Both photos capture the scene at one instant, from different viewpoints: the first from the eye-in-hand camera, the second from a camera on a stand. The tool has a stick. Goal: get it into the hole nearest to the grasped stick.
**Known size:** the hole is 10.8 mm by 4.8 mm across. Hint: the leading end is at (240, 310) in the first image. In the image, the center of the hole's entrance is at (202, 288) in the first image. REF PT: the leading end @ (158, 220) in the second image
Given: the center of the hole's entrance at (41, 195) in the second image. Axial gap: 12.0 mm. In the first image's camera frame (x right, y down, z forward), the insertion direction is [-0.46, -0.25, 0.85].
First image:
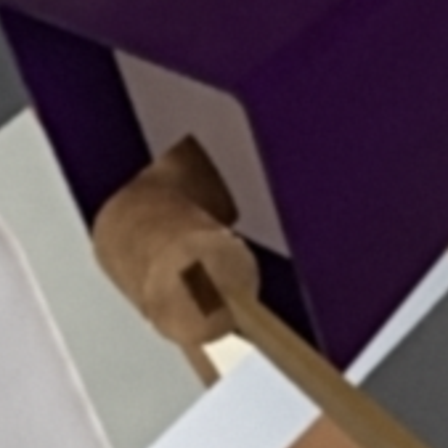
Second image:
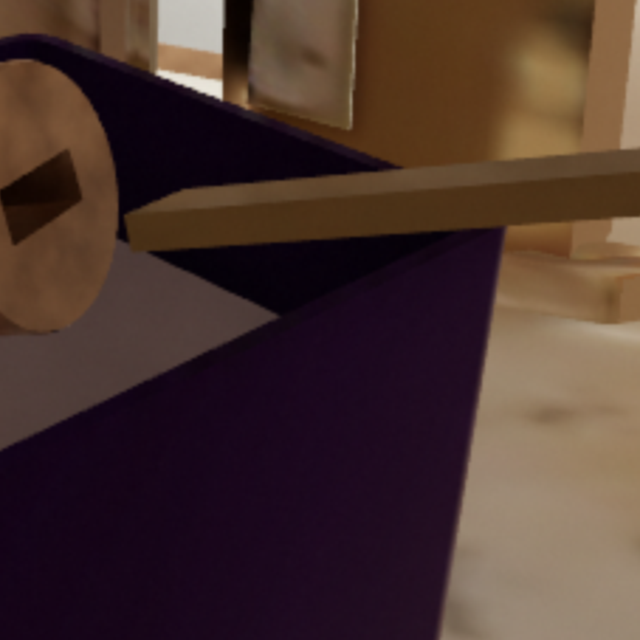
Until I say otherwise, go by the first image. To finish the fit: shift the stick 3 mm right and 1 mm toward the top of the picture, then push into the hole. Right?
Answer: No. That move goes the wrong way. Roll the stick 8° counterclockwise, as seen from its tail end. Move the stick 3 mm left and 1 mm toward the top of the picture. Then push it straight in.
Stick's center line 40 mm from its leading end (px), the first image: (337, 398)
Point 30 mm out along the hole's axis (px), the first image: (264, 345)
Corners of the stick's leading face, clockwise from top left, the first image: (224, 293), (239, 285), (256, 327), (241, 335)
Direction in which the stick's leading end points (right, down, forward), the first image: [-0.47, -0.26, 0.84]
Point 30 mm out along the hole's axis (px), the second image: (365, 166)
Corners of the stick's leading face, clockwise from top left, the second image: (124, 214), (184, 189), (191, 224), (131, 252)
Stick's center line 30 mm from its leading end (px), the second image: (511, 191)
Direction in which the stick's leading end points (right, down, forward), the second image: [-0.85, 0.10, 0.51]
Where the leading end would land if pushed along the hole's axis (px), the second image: (37, 229)
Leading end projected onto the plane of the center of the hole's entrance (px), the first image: (216, 289)
